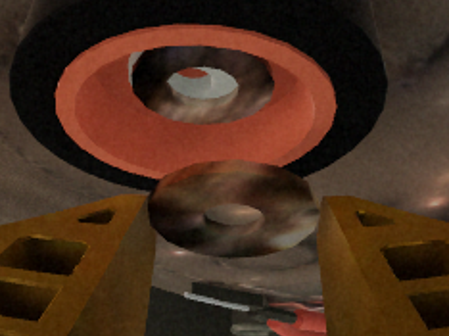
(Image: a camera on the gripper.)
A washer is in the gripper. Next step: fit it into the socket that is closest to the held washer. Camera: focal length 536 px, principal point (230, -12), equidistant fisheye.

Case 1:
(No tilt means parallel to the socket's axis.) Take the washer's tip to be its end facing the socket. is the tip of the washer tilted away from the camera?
yes

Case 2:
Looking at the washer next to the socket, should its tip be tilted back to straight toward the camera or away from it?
Its tip should be tilted back toward the camera.

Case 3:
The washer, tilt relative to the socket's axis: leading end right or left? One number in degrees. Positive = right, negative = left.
1

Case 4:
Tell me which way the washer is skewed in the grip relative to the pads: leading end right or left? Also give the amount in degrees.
Unclear from this view: somewhere between 6 deg left and 28 deg right. A closer look or another angle would help.

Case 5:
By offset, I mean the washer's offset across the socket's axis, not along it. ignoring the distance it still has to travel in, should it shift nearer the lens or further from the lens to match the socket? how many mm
nearer the lens, 6.3 mm

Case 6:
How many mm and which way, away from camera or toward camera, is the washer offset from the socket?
6.3 mm away from the camera.
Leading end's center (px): (233, 209)
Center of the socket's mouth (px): (192, 123)
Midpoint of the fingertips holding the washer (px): (233, 217)
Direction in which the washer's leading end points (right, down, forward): [0.01, -0.56, 0.83]
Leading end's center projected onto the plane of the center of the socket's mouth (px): (234, 141)
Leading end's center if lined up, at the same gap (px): (188, 194)
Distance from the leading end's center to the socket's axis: 10.0 mm
